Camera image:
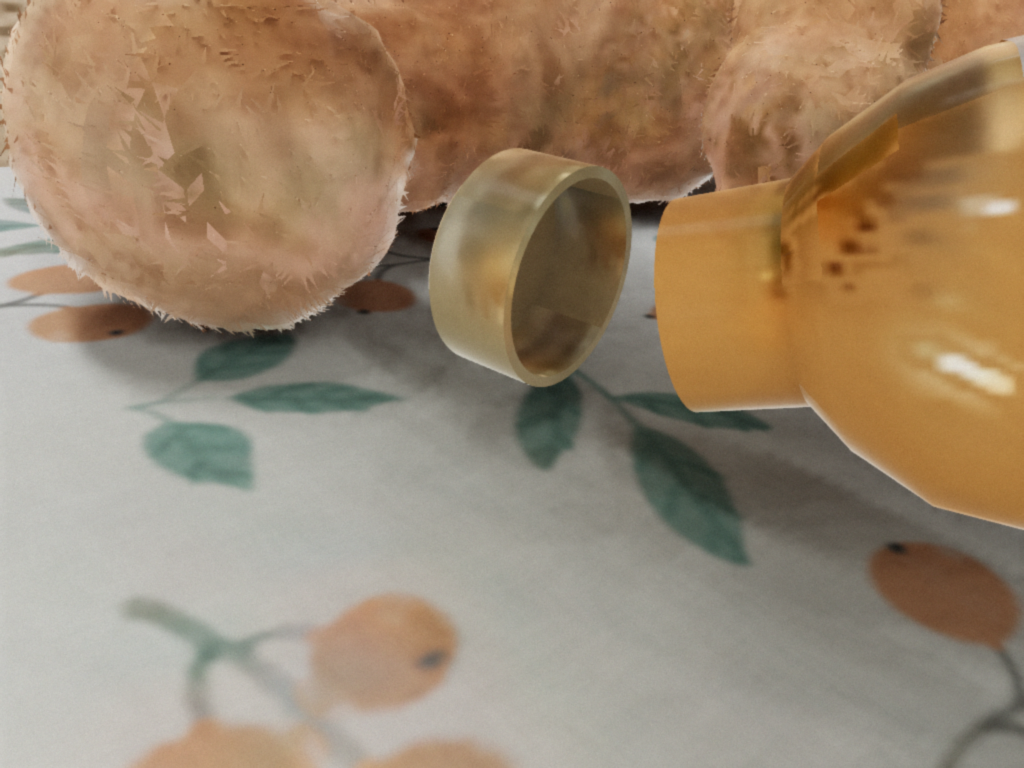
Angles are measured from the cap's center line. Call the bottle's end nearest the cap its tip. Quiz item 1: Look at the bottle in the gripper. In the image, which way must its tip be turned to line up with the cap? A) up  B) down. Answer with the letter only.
A

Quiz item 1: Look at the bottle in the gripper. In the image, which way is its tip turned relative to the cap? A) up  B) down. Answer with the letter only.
B

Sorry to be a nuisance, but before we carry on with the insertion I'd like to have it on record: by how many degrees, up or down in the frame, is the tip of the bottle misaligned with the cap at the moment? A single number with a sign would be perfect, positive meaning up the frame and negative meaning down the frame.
-23°

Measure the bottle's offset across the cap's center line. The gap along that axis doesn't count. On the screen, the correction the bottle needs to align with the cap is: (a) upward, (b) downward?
(b) downward

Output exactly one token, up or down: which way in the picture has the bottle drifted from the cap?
up

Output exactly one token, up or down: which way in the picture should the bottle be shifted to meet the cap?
down

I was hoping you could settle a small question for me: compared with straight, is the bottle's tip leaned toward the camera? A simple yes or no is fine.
Yes

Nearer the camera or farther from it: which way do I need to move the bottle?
Nearer the camera.
